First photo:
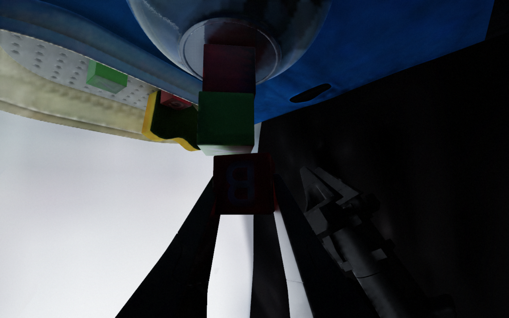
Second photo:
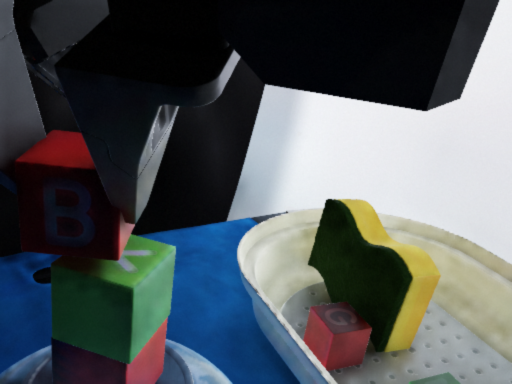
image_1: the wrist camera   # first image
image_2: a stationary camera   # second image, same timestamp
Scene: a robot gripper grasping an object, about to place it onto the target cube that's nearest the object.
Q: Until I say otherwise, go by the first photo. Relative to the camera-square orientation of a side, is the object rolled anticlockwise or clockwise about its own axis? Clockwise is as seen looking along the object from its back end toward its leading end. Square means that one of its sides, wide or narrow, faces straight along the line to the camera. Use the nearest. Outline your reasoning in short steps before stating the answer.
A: Across its leading end, its midline runs from (223, 160) to (272, 157)
Square to the camera, that would run from (221, 159) to (272, 159)
So it's rolled about 14° anticlockwise
Answer: Anticlockwise
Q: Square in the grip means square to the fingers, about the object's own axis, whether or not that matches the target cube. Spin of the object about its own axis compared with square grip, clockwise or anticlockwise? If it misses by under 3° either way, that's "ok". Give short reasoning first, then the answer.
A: Across its leading end, its midline runs from (223, 160) to (272, 157)
Square in the fingers, that would run from (221, 159) to (272, 159)
So it's rolled about 12° anticlockwise
Answer: Anticlockwise
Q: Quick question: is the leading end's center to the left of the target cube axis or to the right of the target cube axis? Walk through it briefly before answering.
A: Leading end at (247, 159), target cube at (226, 151)
Gap along the axis ≈ 4.7 mm
Pushed straight on, it lands at (247, 151)
Its miss has a component of 20.3 px to the right
Scale that way ≈ 1.72 px/mm
Offset = 20.3 / 1.72 = 11.8 mm
Answer: Right
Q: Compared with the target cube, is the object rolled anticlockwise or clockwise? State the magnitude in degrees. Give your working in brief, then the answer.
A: Across its leading end, its midline runs from (223, 160) to (272, 157)
Matched to the target cube, that would run from (221, 159) to (272, 159)
So it's rolled about 17° anticlockwise
Answer: 17° anticlockwise
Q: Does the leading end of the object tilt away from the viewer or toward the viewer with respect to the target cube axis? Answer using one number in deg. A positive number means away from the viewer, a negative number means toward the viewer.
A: 2
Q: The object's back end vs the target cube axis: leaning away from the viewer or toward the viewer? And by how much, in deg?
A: 2° toward
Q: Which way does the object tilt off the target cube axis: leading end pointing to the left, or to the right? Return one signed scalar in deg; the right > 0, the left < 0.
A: 0
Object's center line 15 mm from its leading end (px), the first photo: (247, 185)
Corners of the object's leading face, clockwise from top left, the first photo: (213, 155), (269, 151), (275, 162), (231, 165)
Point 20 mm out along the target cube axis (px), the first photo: (226, 186)
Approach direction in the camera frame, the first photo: [-0.01, -0.99, 0.17]
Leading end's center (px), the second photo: (85, 233)
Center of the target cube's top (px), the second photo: (117, 253)
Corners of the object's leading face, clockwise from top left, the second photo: (55, 208), (138, 217), (119, 262), (20, 252)
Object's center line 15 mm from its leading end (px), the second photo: (84, 192)
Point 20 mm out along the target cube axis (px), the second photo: (119, 198)
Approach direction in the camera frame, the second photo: [-0.14, 0.92, 0.37]
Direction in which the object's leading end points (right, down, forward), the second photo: [-0.13, 0.90, 0.41]
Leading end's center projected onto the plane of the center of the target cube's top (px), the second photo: (84, 245)
